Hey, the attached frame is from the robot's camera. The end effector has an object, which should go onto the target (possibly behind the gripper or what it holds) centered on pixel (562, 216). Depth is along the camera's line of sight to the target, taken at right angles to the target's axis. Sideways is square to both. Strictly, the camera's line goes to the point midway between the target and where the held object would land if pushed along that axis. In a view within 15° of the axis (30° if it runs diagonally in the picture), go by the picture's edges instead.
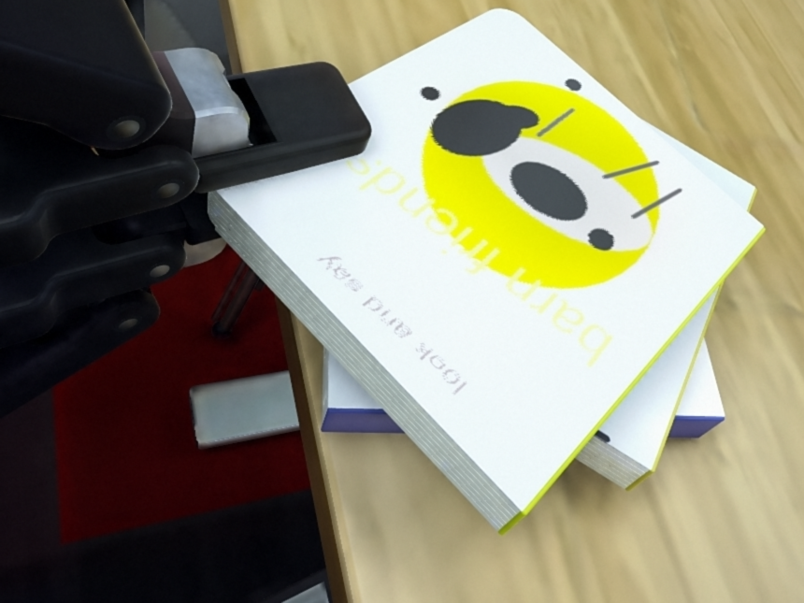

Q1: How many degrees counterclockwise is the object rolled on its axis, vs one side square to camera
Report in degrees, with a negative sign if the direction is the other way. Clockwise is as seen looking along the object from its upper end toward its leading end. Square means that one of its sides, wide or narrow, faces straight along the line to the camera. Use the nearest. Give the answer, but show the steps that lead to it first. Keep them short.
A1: Across its leading end, its midline runs from [359, 115] to [639, 373]
Square to the camera, that would run from [325, 143] to [661, 334]
So it's rolled about 17° clockwise
So: -17
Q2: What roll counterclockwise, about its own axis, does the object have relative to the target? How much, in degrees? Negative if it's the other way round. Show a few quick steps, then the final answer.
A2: Across its leading end, its midline runs from [359, 115] to [639, 373]
Matched to the target, that would run from [330, 138] to [658, 341]
So it's rolled about 14° clockwise
So: -14
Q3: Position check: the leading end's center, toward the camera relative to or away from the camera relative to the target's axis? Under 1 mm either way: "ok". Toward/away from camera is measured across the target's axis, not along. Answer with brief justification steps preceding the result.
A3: Leading end at [492, 238], target at [562, 216]
Gap along the axis ≈ 8.3 mm
Pushed straight on, it lands at [482, 257]
Its miss has a component of 76.4 px toward the camera
Scale that way ≈ 3.13 px/mm
Offset = 76.4 / 3.13 = 24.4 mm
So: toward
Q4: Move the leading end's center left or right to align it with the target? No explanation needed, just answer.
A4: right
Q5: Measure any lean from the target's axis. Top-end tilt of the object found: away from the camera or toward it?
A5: The top end is tilted 2° away from the camera.
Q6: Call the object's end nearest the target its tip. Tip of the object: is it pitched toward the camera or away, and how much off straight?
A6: Toward, 2°
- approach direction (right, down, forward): [-0.29, 0.54, 0.79]
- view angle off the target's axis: 42°
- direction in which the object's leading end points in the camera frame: [-0.30, 0.55, 0.78]
